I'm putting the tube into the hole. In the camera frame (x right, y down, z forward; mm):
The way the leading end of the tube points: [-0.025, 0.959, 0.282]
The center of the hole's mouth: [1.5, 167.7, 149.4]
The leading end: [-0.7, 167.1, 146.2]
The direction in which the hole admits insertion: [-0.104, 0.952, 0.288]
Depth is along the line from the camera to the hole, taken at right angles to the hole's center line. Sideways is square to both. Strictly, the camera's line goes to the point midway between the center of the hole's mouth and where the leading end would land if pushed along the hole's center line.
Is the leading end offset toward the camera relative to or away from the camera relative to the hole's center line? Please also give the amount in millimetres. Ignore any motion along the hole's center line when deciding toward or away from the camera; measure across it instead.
Toward, 3 mm

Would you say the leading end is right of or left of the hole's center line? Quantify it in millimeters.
Left, 2 mm

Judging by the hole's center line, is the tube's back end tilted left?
Yes
